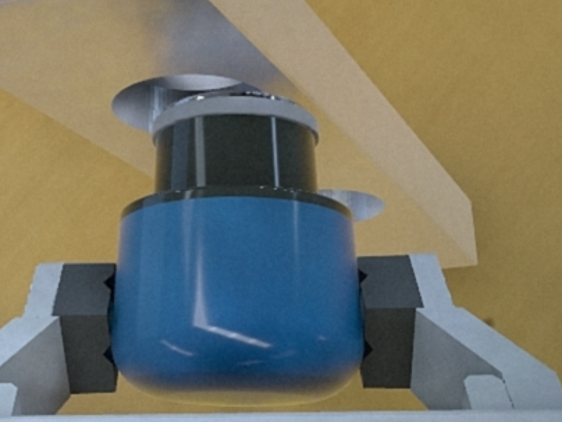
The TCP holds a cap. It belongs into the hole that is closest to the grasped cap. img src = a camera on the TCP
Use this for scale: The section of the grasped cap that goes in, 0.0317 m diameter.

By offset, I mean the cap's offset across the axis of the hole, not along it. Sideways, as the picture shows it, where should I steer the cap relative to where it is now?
Further left

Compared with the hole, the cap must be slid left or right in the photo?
Left

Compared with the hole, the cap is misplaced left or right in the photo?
Right

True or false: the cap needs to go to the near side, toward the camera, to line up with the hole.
False

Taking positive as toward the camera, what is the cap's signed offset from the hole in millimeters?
+9.4 mm

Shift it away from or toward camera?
Away
